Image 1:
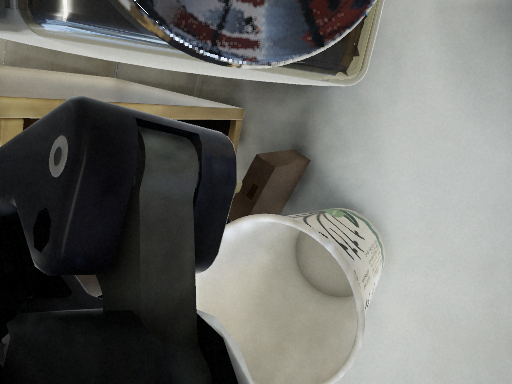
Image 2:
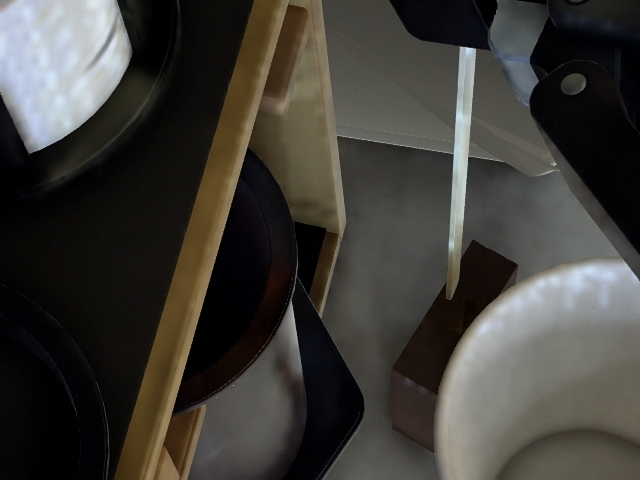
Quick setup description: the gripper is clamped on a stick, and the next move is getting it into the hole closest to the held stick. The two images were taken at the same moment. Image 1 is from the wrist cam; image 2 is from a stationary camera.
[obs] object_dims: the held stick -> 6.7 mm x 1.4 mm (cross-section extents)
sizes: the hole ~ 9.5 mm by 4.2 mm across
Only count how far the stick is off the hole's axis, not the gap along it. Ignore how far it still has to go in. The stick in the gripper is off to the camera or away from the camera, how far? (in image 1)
Away from the camera, 2.0 mm.
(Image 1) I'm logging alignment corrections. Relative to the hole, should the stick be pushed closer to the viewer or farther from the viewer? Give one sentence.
It should be pushed closer to the viewer.
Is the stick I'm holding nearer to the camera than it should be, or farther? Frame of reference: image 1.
It's farther than it should be.
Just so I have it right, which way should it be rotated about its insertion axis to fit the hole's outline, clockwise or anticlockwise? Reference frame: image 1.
Clockwise
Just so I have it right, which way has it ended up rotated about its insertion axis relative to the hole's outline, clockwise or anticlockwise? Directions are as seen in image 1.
Anticlockwise
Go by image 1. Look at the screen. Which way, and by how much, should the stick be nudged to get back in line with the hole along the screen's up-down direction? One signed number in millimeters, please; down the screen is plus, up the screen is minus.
+4.7 mm
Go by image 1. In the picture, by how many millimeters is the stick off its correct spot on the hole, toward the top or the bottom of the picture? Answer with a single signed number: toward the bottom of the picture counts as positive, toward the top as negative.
-4.7 mm
